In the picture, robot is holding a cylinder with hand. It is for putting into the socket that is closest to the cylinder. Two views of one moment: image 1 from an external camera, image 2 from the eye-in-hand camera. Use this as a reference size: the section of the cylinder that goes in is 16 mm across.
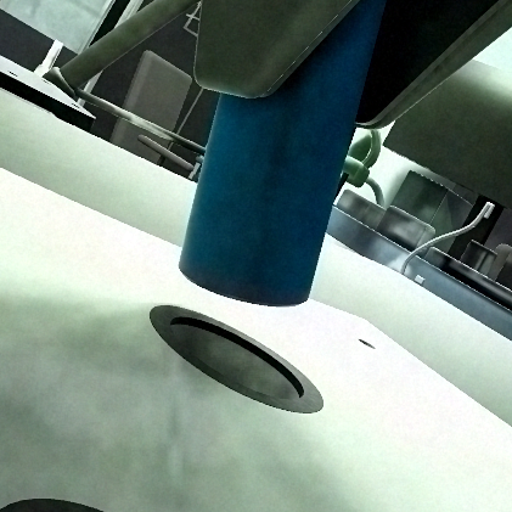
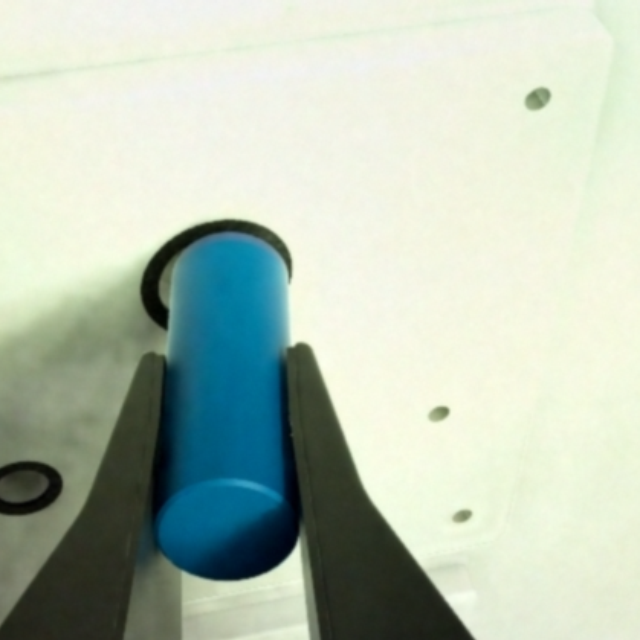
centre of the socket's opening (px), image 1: (237, 357)
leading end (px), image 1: (242, 285)
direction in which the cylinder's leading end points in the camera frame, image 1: [-0.26, 0.97, -0.01]
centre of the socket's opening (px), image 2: (217, 281)
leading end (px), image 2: (230, 278)
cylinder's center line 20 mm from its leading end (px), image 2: (229, 369)
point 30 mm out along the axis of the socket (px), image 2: (269, 431)
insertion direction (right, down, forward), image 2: [-0.24, -0.69, 0.69]
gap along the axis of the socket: 6.7 mm
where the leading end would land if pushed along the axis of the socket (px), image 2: (219, 248)
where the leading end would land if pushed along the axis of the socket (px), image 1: (216, 331)
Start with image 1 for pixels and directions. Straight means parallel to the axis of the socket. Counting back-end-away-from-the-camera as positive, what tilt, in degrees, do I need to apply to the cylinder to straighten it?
4 degrees
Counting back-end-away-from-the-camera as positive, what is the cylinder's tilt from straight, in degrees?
-4 degrees
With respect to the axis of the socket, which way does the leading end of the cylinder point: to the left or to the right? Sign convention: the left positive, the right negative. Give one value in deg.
-14
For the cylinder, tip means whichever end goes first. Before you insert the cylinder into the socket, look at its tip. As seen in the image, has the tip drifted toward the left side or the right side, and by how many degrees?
The right side, 14 degrees
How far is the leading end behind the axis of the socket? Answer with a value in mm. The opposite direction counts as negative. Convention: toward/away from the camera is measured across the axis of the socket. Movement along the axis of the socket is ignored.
+5.0
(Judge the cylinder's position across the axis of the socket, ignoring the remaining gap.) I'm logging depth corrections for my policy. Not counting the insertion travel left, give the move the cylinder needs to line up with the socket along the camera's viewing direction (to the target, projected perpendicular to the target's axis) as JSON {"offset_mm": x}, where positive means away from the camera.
{"offset_mm": -5.0}
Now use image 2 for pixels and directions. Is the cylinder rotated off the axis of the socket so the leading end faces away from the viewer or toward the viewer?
away
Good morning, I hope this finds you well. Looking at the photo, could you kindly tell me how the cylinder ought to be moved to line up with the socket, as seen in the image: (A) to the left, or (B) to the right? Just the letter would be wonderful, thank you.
A
